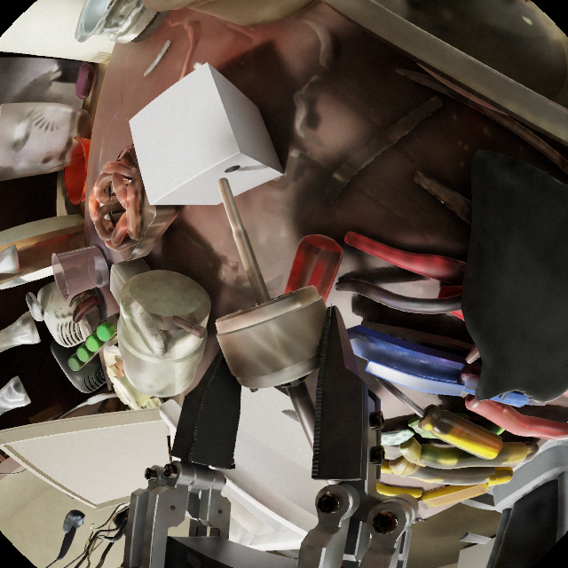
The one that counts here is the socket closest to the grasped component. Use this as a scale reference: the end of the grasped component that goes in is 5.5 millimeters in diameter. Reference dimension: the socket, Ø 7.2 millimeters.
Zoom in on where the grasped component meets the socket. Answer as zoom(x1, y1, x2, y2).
zoom(160, 140, 280, 260)
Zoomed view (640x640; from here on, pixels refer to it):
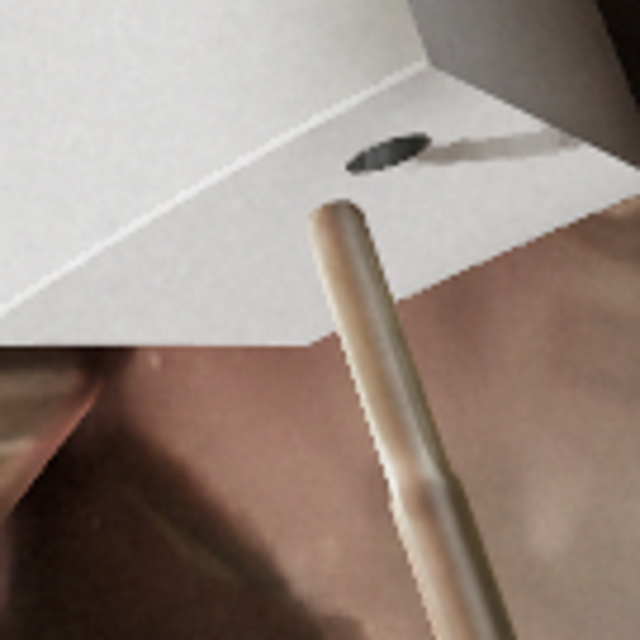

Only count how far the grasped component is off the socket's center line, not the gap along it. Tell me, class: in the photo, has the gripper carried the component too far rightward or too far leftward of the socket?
It has carried it too far leftward.

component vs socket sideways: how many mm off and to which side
5.8 mm, left

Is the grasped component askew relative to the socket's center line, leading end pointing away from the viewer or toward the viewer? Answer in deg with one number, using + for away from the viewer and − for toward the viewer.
10

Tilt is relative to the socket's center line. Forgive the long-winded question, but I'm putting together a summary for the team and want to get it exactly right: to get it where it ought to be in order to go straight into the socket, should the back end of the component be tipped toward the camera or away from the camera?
Away

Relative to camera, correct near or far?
Far

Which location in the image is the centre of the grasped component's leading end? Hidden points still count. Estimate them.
(332, 212)

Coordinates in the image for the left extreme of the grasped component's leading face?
(303, 223)

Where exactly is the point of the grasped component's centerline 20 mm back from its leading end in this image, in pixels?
(406, 435)

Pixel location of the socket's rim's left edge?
(346, 169)

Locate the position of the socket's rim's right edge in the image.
(430, 139)

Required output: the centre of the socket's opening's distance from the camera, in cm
11.8 cm

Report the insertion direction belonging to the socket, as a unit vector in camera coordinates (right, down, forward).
[-0.34, -0.93, -0.16]

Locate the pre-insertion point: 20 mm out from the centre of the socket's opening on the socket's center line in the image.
(466, 373)

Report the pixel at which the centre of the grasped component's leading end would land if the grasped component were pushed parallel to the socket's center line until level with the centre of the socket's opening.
(316, 165)

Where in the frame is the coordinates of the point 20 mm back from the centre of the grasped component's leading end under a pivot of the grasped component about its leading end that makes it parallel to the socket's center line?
(413, 443)

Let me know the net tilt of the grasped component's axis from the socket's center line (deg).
10
